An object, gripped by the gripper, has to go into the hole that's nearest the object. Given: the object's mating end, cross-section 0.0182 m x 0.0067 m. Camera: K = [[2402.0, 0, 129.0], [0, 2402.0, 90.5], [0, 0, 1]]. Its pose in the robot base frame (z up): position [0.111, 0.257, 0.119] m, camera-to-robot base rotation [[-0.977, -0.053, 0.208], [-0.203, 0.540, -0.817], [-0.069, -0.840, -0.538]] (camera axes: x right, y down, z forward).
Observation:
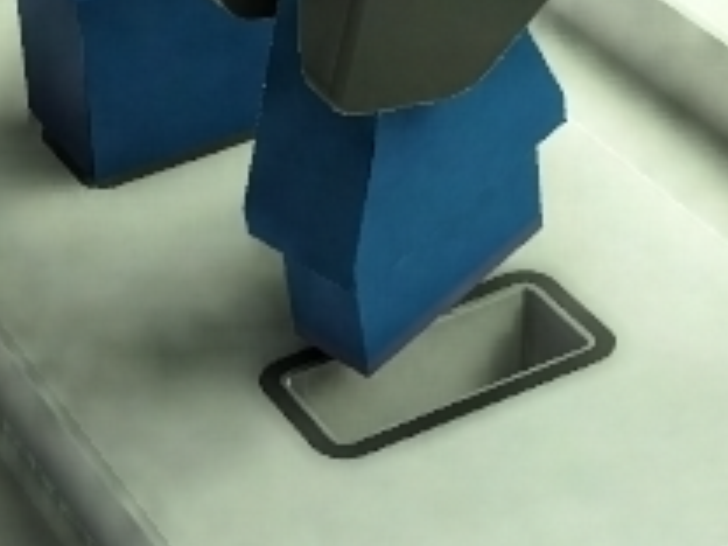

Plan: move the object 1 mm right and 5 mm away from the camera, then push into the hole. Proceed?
No. That move goes the wrong way. Tilt the object's top 5 degrees right and 7 degrees away from the camera, pivoting on its bottom. Roll it 16 degrees clockwise, as seen from its top. Shift the object 1 mm right and 5 mm toward the camera. Then slide it straight in.
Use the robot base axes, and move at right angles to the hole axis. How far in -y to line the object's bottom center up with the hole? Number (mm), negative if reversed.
-5
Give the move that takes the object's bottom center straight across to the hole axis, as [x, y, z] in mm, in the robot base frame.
[-1.6, 4.8, 0.0]
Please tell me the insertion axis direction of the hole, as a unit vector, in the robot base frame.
[0.00, 0.00, -1.00]
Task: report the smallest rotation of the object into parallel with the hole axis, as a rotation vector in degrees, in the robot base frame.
[7, -4, 0]
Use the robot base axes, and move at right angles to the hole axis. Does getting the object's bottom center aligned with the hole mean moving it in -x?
yes
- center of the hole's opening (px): (438, 359)
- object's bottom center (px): (420, 280)
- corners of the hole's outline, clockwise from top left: (283, 377), (527, 284), (591, 342), (341, 442)
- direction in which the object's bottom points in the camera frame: [0.16, 0.77, 0.62]
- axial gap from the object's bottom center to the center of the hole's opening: 3 mm
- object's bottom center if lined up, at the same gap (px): (438, 325)
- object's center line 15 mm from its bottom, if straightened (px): (419, 96)
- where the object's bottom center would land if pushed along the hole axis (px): (421, 314)
